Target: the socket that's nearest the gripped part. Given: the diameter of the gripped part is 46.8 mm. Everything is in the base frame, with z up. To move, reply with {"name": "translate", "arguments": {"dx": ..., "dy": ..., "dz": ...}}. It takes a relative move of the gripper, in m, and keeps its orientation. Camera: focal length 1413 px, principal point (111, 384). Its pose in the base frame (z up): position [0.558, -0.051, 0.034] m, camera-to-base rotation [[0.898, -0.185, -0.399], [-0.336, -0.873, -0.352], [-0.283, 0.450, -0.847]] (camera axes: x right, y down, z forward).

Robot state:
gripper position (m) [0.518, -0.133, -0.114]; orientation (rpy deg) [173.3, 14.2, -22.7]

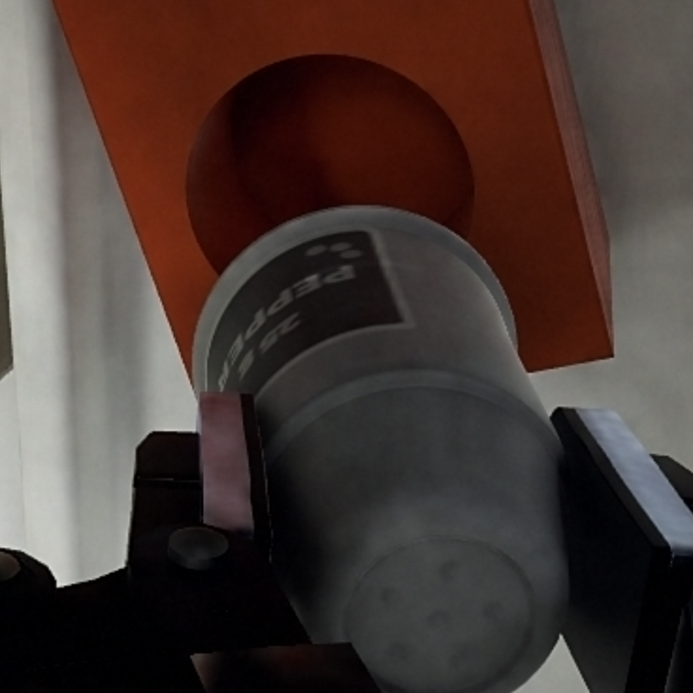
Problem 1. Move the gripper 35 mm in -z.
{"name": "translate", "arguments": {"dx": 0.000, "dy": 0.000, "dz": -0.035}}
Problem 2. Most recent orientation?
[173.3, 14.2, -22.7]
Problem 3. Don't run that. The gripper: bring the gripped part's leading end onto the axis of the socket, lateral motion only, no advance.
{"name": "translate", "arguments": {"dx": -0.006, "dy": 0.014, "dz": 0.000}}
